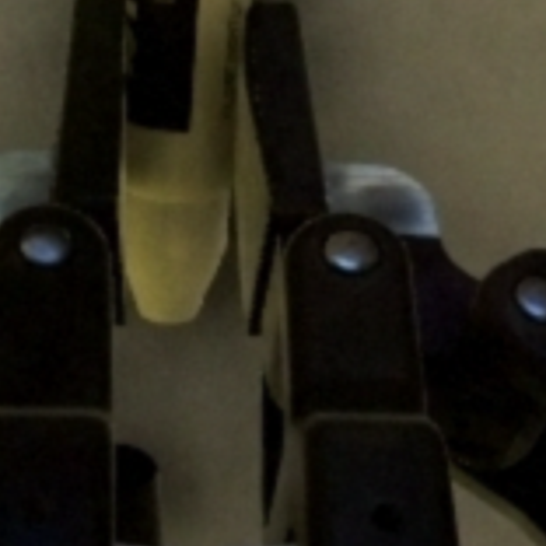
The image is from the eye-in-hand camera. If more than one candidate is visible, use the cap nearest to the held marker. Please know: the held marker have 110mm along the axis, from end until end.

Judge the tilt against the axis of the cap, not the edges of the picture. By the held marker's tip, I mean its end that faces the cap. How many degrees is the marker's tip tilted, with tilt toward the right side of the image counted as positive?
-2°
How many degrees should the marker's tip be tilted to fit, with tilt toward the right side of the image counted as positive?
2°
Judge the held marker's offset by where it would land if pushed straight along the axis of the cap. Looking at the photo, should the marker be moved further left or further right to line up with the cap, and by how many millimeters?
Further left, 8.2 mm
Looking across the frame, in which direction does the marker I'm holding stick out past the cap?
To the right.
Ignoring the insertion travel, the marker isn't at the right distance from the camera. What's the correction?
Bring it closer to the camera.
